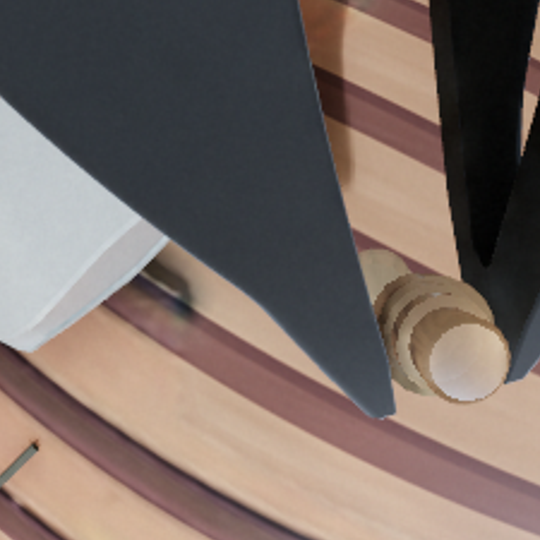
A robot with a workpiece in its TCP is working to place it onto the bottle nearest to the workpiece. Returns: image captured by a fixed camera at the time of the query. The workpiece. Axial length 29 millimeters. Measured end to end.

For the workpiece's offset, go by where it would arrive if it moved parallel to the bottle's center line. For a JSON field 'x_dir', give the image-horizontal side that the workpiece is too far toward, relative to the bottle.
right
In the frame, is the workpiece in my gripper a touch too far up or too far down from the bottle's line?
down
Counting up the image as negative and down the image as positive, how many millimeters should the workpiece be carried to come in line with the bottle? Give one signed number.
-6.8 mm
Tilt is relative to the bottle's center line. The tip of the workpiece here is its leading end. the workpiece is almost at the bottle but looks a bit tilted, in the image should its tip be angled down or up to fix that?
its tip should be angled down.
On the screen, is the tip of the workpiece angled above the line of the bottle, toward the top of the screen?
Yes
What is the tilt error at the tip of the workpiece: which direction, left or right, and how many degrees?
Left, 4°
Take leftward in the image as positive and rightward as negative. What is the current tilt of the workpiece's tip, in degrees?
4°
